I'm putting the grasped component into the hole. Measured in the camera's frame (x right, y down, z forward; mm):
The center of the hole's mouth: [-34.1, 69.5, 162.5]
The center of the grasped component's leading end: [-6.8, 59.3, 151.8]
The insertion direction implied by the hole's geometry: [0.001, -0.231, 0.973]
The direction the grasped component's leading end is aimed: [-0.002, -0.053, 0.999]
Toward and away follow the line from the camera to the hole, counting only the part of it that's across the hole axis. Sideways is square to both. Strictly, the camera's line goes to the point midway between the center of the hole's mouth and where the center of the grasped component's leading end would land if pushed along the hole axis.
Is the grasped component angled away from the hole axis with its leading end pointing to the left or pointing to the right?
Right
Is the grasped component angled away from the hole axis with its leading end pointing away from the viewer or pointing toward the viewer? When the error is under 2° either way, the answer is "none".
Away
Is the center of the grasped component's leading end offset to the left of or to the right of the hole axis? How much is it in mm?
Right, 24.2 mm
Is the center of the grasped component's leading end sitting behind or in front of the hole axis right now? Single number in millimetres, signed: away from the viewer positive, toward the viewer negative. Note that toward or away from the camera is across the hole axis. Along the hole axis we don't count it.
-17.7
